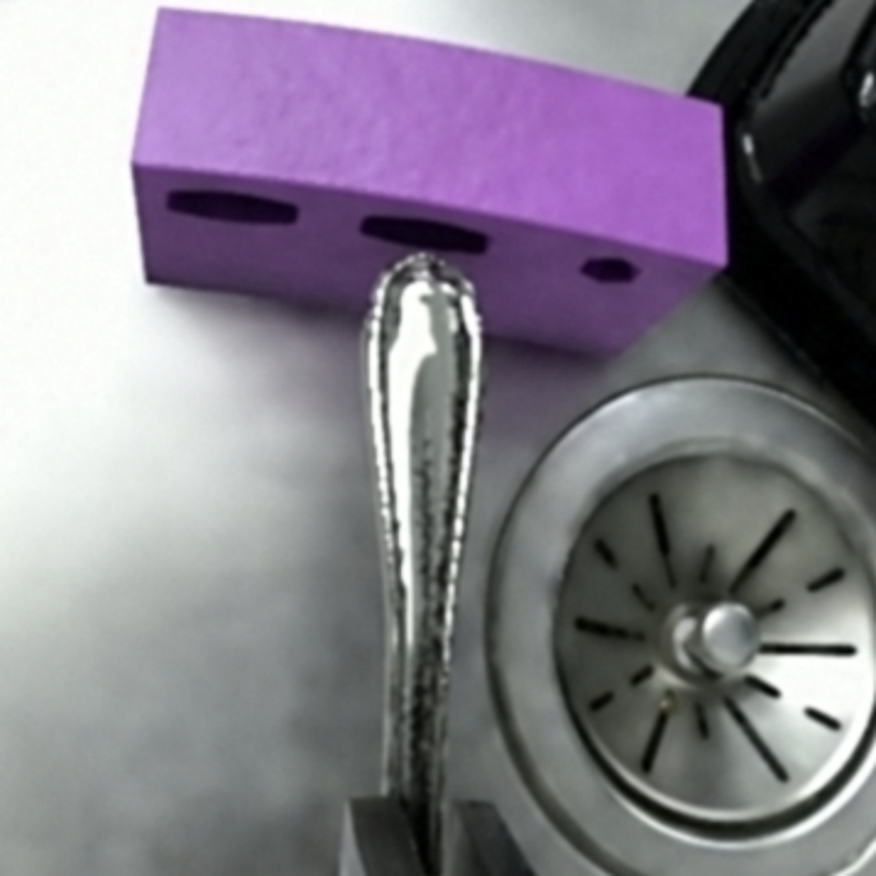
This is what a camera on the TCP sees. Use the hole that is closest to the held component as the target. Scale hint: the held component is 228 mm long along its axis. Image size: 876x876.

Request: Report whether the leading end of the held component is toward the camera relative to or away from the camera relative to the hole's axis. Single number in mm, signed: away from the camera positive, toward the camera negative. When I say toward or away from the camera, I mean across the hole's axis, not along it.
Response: -0.1
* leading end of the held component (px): (422, 258)
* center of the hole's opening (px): (426, 234)
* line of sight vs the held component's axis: 66°

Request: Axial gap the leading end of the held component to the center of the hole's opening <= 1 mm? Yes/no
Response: no
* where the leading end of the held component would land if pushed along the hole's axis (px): (424, 234)
